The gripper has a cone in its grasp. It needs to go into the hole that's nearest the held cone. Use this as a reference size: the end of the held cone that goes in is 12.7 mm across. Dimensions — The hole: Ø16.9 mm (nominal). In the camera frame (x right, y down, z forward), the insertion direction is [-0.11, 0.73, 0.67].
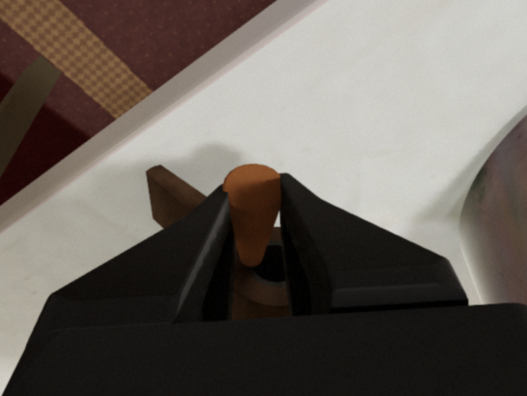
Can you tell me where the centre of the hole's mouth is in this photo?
(276, 262)

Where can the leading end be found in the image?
(251, 258)

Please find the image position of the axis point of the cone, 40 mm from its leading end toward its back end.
(254, 185)

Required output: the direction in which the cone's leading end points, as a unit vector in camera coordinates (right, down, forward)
[-0.11, 0.58, 0.81]

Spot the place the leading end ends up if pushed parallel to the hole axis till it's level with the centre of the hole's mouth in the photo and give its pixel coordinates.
(251, 261)

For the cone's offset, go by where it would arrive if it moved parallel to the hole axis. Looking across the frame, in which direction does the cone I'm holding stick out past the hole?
To the left.

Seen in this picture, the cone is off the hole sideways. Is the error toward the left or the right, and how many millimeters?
Toward the left, 9 mm

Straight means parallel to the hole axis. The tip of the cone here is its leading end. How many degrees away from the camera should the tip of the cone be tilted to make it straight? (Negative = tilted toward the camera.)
-11°

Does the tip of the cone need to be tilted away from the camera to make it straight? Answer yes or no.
no
